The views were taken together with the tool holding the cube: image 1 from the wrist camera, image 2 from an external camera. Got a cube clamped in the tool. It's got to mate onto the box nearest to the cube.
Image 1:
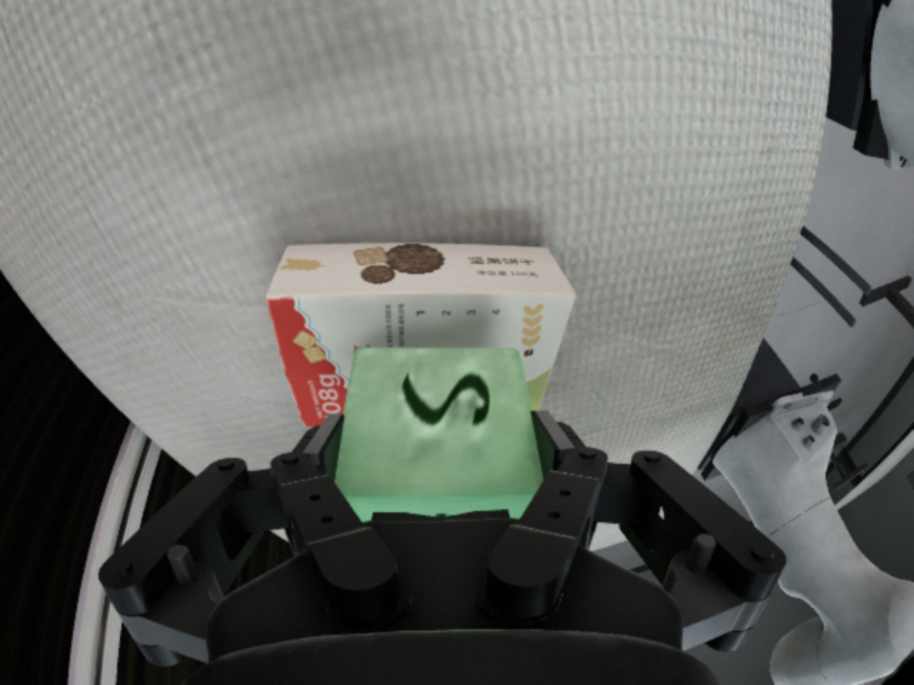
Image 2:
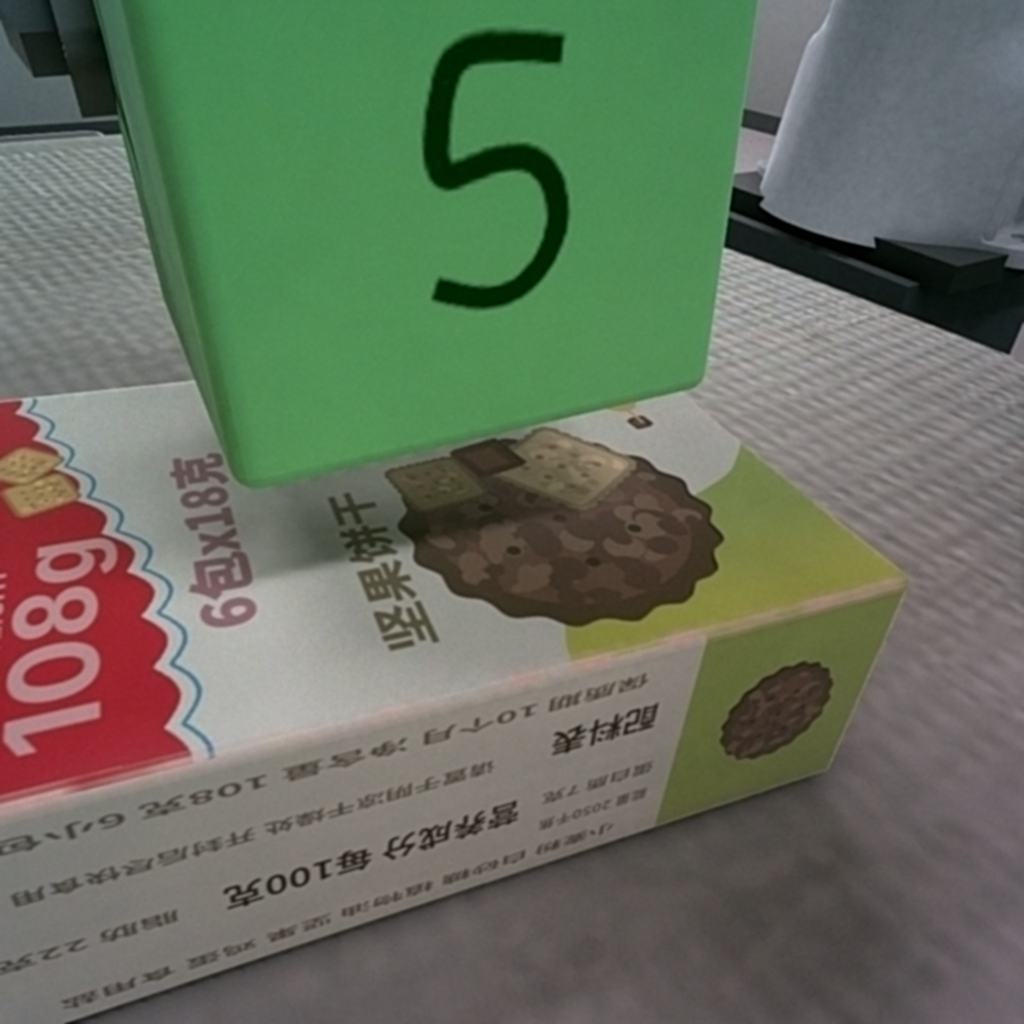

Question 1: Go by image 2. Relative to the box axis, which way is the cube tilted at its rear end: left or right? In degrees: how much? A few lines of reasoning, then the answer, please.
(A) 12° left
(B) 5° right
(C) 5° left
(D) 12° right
Leading end at (412, 344)
30 mm back along its center line: (398, 158)
If it were straight, that would be at (414, 157)
The difference has a component of 16.2 px left
At about 6.79 px/mm, that's 16.2 / 6.79 = 2.4 mm
Its rear end leans asin(2.4 / 30) = 5° that way, so its leading end points right
Answer: C
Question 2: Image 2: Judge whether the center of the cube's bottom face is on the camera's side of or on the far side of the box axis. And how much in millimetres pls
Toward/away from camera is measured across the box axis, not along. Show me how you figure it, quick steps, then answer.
Image 2: leading end at (412, 344), box at (391, 484)
Image 1: leading end at (438, 397), box at (423, 370)
Let g be the gap along the axis, d the offset away from image 2's camera, and s the offset to the right in image 2
s ≈ 3.6 mm
In image 2 it looks 23.6 mm out along the axis: 0.84 g + 0.55 d - 0.01 s = 23.6
In image 1 it looks 13.6 mm out along the axis: 0.73 g - 0.64 d + 0.24 s = 13.6
Solving: g = 23.6 mm, d = 7.0 mm
Answer: Far side, 7.0 mm
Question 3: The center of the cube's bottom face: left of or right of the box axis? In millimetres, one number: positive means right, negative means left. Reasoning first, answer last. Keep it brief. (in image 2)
Leading end at (412, 344), box at (391, 484)
Gap along the axis ≈ 23.6 mm
Pushed straight on, it lands at (411, 463)
Its miss has a component of 20.0 px right
Scale that way ≈ 5.58 px/mm
Offset = 20.0 / 5.58 = 3.6 mm
Answer: 3.6
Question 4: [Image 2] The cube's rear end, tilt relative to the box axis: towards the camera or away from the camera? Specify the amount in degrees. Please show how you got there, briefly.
If it were straight, the cube would be seen about 66° from end-on
It's seen about 65° from end-on
Its rear end leans 66 - 65 = 1° towards the camera, so its leading end points away from the camera
Answer: Towards, 1°
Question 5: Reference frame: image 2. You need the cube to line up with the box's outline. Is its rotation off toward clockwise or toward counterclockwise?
It's off toward counterclockwise.
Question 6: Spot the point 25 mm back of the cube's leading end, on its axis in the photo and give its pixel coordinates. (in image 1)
(439, 440)
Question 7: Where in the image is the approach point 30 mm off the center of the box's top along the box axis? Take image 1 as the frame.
(427, 416)
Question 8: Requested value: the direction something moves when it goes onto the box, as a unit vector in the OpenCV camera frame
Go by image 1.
[-0.12, -0.68, 0.72]
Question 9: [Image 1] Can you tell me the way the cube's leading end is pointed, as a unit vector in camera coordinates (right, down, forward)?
[-0.04, -0.68, 0.74]
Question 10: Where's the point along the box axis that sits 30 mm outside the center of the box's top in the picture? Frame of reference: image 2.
(390, 325)
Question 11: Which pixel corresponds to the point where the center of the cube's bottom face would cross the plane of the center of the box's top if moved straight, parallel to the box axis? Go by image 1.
(434, 362)
